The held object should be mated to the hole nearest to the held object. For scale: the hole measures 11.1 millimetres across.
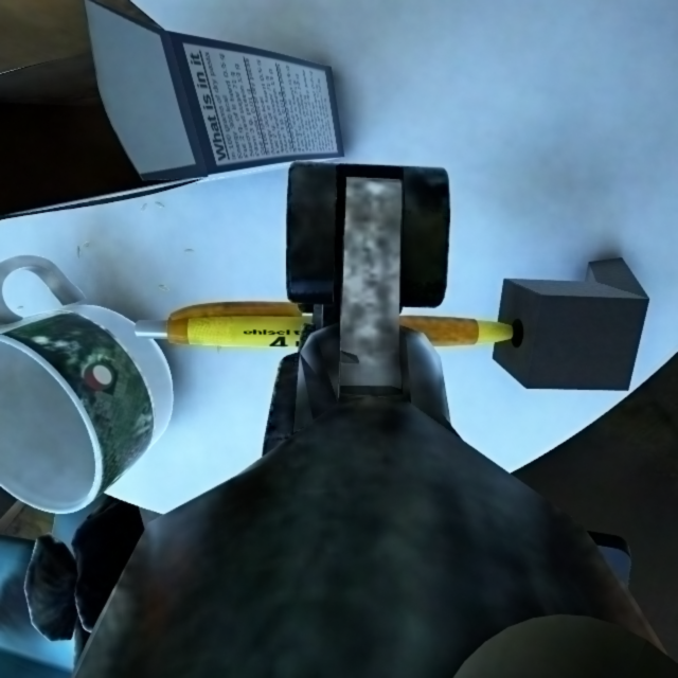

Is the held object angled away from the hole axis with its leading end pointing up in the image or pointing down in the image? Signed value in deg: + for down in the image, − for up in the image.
-1.5
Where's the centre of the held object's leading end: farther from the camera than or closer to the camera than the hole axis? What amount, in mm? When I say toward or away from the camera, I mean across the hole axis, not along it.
farther, 4 mm
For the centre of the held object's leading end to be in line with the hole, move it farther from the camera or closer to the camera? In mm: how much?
closer, 4 mm
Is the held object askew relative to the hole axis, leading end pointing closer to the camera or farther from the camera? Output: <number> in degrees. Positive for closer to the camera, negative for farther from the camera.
-0.7
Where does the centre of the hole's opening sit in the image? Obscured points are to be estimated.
[516, 333]
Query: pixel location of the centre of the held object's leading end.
[511, 332]
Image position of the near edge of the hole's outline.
[523, 333]
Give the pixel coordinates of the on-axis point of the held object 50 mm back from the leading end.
[382, 331]
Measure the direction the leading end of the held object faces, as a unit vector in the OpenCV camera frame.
[1.00, 0.00, 0.09]
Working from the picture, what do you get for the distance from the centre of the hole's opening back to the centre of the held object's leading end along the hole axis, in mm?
1 mm
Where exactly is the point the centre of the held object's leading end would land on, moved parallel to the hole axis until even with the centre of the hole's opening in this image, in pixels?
[512, 332]
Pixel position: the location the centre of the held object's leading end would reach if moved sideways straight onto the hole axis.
[515, 333]
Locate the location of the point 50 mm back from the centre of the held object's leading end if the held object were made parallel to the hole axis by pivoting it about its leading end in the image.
[382, 328]
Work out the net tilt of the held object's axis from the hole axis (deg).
1.6°
